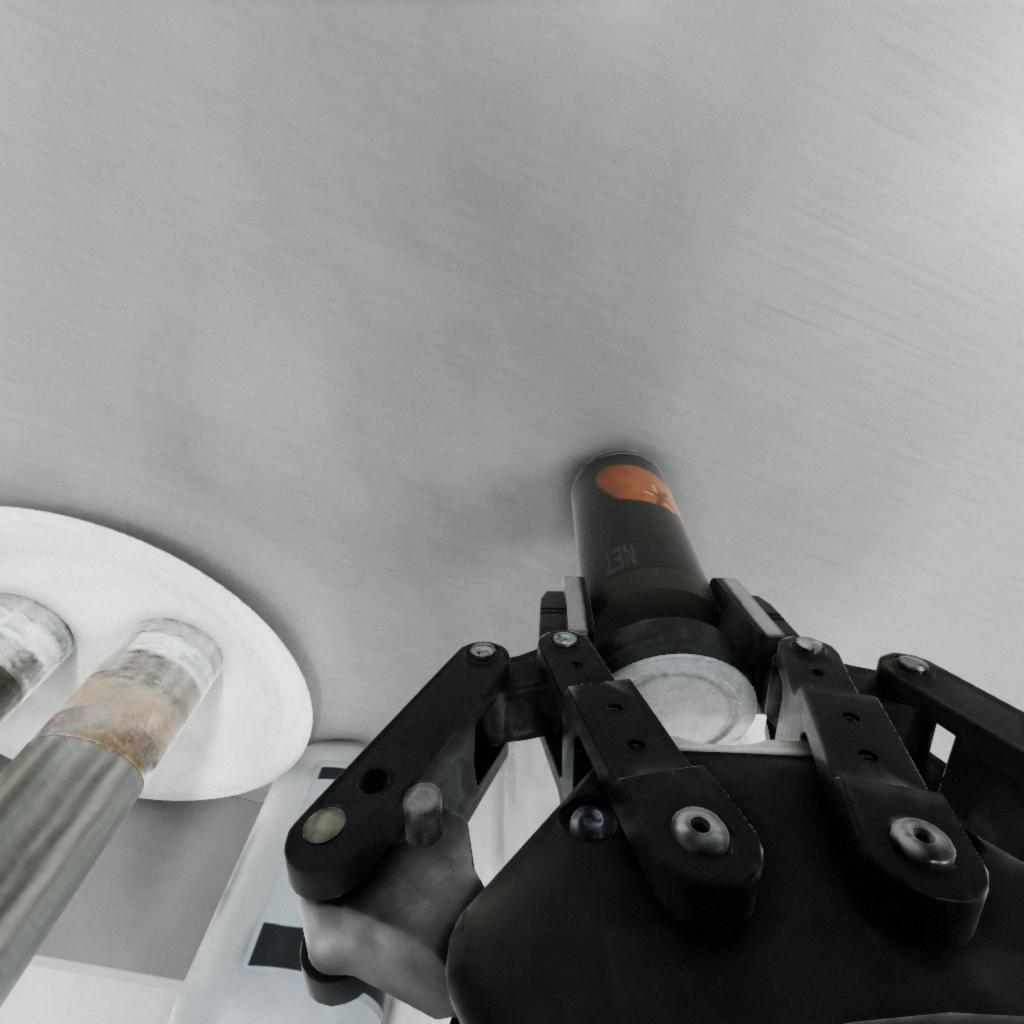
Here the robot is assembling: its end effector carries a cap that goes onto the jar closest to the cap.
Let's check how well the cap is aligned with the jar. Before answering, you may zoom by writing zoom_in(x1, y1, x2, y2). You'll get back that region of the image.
zoom_in(450, 490, 760, 800)
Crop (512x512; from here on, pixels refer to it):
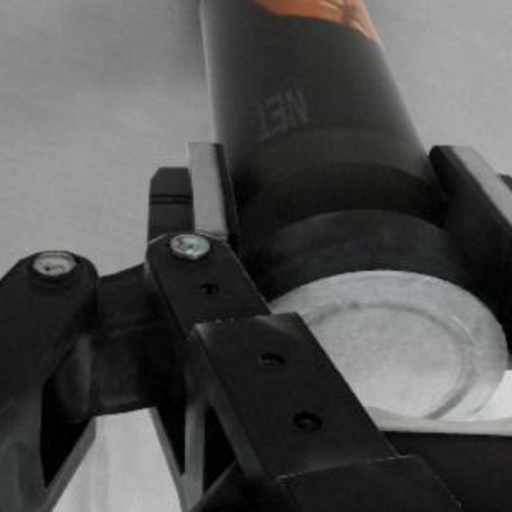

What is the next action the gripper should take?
Move the cap 1 mm to the right and 3 mm further from the camera. Then push it straight on.
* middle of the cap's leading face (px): [349, 303]
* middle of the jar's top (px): [339, 249]
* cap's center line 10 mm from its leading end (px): [362, 355]
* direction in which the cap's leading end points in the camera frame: [0.04, -0.52, 0.85]
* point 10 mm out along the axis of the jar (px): [350, 294]

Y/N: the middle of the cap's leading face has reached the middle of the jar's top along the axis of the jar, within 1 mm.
no
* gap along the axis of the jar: 15 mm
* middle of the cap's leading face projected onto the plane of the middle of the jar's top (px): [332, 237]
